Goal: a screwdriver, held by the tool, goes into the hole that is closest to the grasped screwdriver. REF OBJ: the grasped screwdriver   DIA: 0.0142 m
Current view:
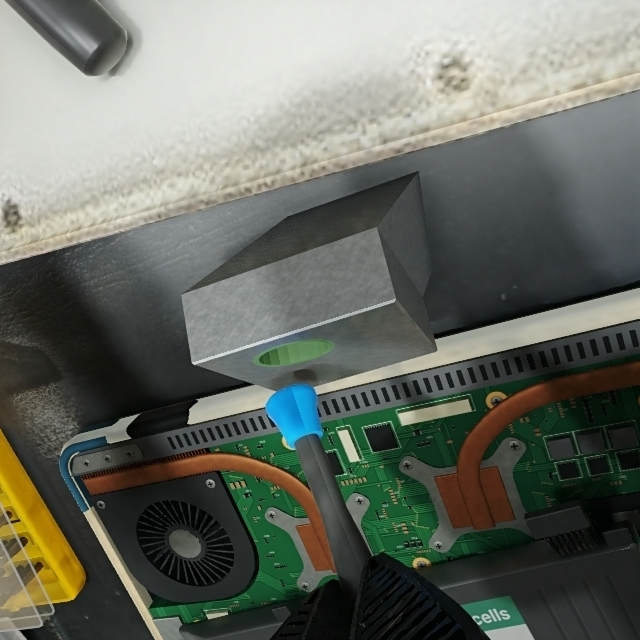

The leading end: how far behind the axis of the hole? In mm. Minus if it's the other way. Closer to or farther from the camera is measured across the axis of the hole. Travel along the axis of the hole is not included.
+11.2
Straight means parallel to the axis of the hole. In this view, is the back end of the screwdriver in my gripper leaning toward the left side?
No
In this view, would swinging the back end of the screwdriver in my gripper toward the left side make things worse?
No
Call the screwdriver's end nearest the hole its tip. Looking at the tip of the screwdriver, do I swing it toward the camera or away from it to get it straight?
Toward
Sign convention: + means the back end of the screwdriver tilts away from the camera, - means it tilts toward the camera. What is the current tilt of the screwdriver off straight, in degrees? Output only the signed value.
-13
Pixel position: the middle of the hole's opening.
(293, 353)
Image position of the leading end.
(289, 395)
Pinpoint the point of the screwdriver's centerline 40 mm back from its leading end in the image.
(343, 537)
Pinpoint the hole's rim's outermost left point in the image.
(258, 361)
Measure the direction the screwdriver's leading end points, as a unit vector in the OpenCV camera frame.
[-0.36, -0.80, 0.49]
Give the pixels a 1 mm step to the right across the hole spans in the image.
3.8
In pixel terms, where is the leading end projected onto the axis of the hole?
(300, 384)
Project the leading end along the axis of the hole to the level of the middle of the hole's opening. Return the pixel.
(283, 366)
